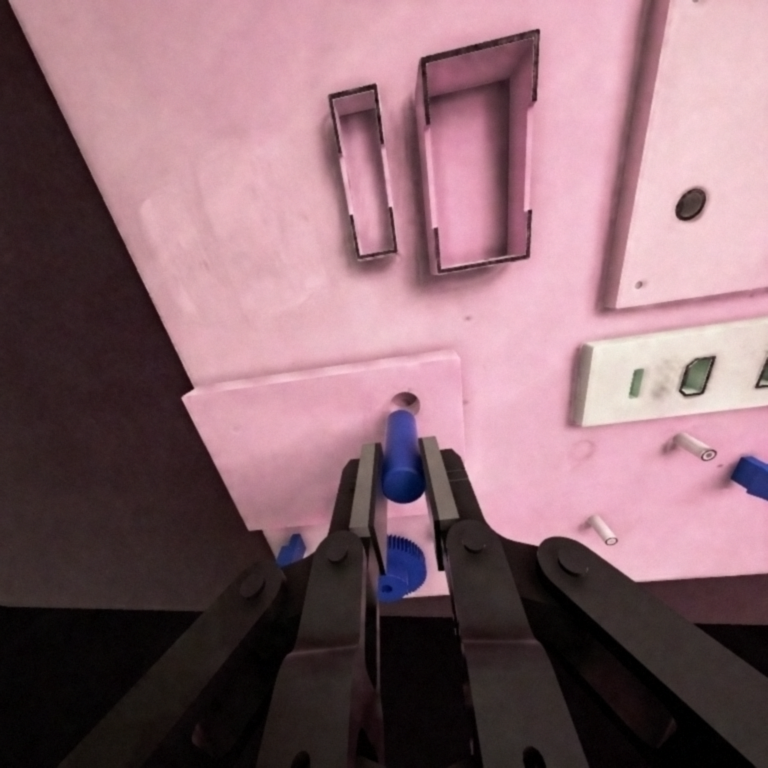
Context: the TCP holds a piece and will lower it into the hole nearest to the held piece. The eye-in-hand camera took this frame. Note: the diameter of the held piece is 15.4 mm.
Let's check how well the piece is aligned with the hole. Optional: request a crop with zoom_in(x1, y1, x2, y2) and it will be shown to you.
zoom_in(310, 380, 480, 550)
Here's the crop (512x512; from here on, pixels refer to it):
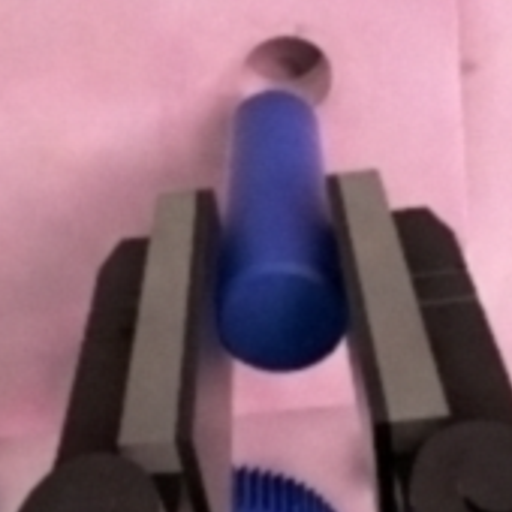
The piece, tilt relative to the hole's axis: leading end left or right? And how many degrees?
right, 1°
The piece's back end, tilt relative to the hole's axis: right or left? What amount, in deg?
left, 1°
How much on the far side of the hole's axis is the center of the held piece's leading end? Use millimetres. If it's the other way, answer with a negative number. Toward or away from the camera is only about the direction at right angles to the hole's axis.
5.6
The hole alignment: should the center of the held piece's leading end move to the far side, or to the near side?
near side
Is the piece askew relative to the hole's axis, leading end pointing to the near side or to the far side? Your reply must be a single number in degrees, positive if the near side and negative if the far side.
-5
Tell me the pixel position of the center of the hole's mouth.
(285, 78)
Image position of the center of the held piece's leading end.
(274, 129)
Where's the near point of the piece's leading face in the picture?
(271, 88)
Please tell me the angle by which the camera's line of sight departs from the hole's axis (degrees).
28°
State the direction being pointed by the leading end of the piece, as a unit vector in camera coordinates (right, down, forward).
[0.05, -0.32, 0.95]
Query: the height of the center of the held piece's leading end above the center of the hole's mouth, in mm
7.4 mm
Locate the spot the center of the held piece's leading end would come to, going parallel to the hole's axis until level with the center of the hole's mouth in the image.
(273, 107)
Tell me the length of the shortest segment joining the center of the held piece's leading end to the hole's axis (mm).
6.2 mm
